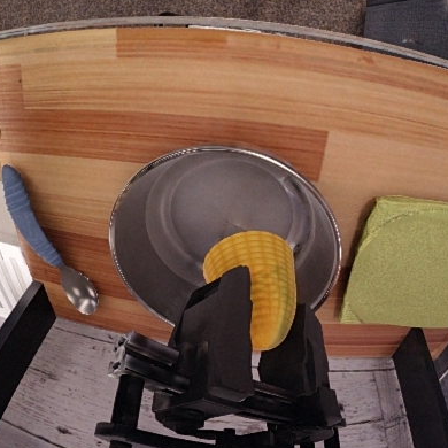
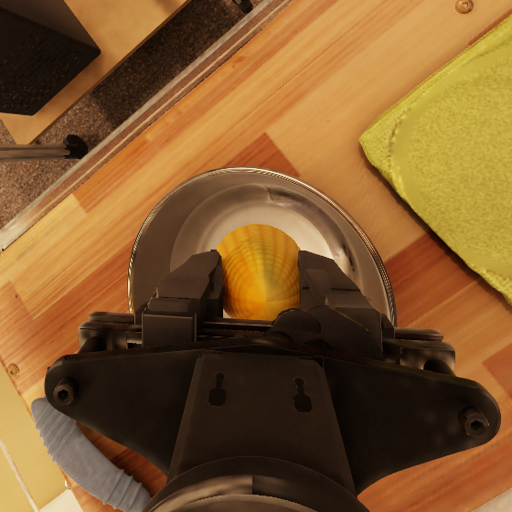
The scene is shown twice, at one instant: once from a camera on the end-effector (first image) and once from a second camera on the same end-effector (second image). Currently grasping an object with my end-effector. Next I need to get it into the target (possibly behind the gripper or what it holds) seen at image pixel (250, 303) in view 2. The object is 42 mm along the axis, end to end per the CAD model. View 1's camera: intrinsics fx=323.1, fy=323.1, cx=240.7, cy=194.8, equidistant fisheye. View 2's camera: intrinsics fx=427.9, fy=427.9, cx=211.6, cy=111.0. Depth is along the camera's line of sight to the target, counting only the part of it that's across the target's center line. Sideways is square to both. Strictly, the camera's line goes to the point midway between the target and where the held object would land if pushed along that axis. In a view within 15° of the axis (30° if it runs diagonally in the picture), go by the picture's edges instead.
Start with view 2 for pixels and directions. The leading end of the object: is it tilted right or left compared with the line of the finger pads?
left
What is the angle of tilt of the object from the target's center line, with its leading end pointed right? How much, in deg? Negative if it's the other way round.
-8
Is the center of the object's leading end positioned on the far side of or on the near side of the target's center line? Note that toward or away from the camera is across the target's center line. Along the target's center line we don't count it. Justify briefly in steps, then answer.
View 2: leading end at (258, 274), target at (250, 303)
View 1: leading end at (249, 266), target at (221, 267)
Let g be the gap along the axis, d the offset away from view 2's camera, and s the offset to the right in view 2
s ≈ -2.4 mm
In view 2 it looks -11.5 mm out along the axis: 0.37 g + 0.93 d + 0.01 s = -11.5
In view 1 it looks -2.6 mm out along the axis: 0.66 g + 0.37 d + 0.66 s = -2.6
Solving: g = 6.9 mm, d = -15.1 mm
Answer: near side
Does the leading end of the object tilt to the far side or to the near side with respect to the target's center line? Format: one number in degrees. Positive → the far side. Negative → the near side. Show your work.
Leading end at (258, 274)
30 mm back along its center line: (262, 292)
If it were straight, that would be at (245, 298)
The difference has a component of 13.7 px to the near side
At about 2.83 px/mm, that's 13.7 / 2.83 = 4.8 mm
Its tail end leans asin(4.8 / 30) = 9° that way, so its leading end points to the far side
Answer: +9
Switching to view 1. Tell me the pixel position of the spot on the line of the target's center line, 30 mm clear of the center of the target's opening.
(212, 314)
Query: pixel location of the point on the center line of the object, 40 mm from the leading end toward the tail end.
(265, 343)
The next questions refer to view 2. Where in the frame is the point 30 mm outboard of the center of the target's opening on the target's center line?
(236, 332)
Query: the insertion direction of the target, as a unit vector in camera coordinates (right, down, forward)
[0.26, 0.08, 0.96]
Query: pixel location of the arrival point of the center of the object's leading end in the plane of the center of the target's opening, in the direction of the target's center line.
(260, 269)
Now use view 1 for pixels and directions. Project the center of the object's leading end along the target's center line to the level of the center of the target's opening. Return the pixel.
(249, 257)
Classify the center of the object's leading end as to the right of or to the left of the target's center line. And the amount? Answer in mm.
right, 12.6 mm
